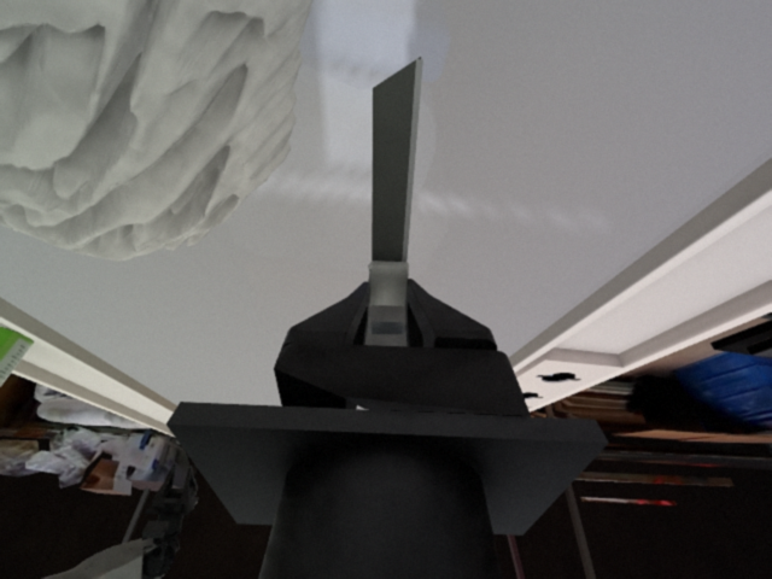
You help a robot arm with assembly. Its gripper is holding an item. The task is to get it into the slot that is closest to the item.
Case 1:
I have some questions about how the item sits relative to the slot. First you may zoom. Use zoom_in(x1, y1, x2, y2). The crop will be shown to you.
zoom_in(280, 120, 520, 360)
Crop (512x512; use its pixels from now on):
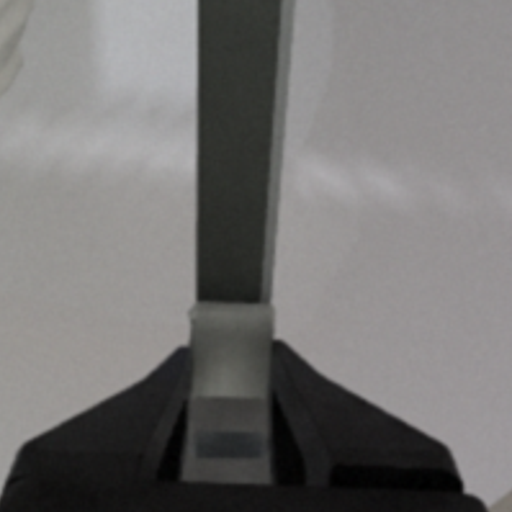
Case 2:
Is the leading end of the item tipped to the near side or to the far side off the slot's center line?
near side
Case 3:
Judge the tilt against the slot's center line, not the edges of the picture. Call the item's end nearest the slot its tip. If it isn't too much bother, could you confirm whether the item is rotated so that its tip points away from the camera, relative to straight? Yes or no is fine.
No
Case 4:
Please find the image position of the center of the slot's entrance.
(228, 445)
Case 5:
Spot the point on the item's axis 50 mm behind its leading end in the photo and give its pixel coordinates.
(237, 221)
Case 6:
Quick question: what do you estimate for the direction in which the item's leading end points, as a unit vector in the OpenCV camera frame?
[-0.03, 0.82, 0.57]
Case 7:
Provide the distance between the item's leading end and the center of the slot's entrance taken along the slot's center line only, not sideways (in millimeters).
30 mm
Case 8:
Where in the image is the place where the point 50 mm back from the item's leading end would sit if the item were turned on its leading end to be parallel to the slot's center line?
(238, 268)
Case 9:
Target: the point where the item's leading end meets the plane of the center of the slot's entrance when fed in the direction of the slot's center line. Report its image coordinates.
(226, 446)
